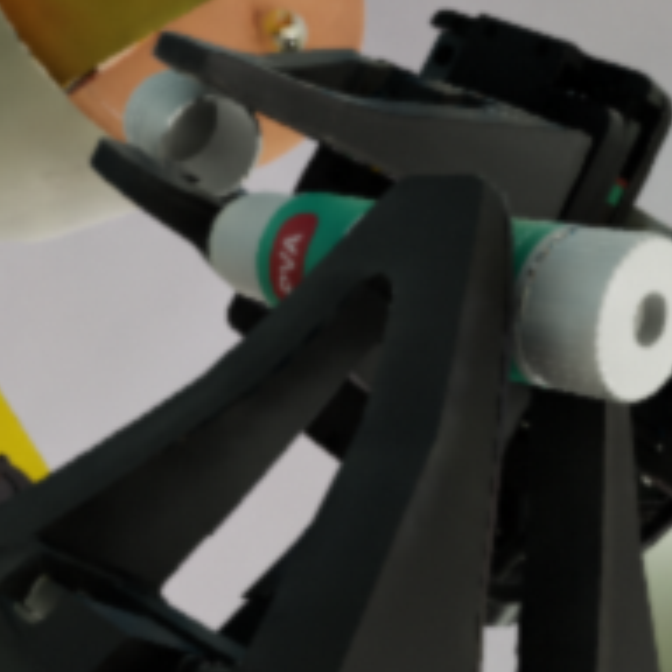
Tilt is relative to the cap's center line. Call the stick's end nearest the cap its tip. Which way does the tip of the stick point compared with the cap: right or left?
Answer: Left

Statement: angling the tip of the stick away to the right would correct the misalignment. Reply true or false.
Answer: true

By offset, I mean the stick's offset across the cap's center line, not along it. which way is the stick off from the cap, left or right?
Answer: left

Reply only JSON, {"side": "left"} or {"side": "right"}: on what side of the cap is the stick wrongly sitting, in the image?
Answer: {"side": "left"}

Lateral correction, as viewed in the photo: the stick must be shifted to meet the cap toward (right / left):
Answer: Right

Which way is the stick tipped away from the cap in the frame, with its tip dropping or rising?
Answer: dropping

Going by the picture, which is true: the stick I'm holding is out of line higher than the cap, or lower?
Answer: lower

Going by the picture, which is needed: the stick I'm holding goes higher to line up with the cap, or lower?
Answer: higher

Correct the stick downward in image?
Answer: No
